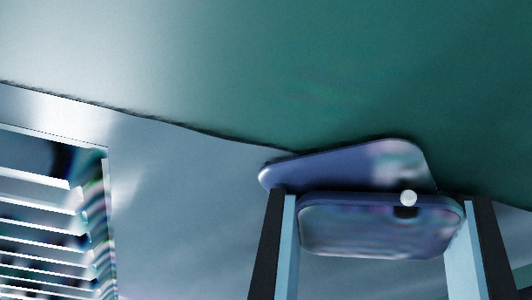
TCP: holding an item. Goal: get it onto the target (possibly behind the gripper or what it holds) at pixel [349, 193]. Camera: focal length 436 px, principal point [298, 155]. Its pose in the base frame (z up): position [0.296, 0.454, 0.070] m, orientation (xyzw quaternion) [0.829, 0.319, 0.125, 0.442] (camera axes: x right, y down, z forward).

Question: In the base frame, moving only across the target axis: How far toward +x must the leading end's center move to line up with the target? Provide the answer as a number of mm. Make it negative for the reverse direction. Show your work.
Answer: Move to the right ≈ -7.2 mm, along [0.68, 0.73, 0.00]
Move further from the camera ≈ -6.6 mm, along [0.73, -0.68, 0.00]
x: -7.2 × 0.68 + -6.6 × 0.73 = -9.7 mm
Answer: -9.7

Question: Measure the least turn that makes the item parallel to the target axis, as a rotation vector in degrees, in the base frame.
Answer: [-1, 0, 0]

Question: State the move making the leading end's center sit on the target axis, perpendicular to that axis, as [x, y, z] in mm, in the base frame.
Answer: [-9.7, -0.8, 0.0]

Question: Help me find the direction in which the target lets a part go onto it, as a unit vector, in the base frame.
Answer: [0.00, 0.00, -1.00]

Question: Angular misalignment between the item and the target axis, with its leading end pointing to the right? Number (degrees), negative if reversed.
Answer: 0

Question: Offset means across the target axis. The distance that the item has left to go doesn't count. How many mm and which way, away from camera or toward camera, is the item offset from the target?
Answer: 6.6 mm away from the camera.

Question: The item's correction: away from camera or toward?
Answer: Toward the camera.
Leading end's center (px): [374, 216]
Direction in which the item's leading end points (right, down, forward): [0.08, -0.82, 0.57]
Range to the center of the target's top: 12.7 cm
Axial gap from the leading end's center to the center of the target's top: 4.0 mm
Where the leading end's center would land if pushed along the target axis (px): [374, 204]
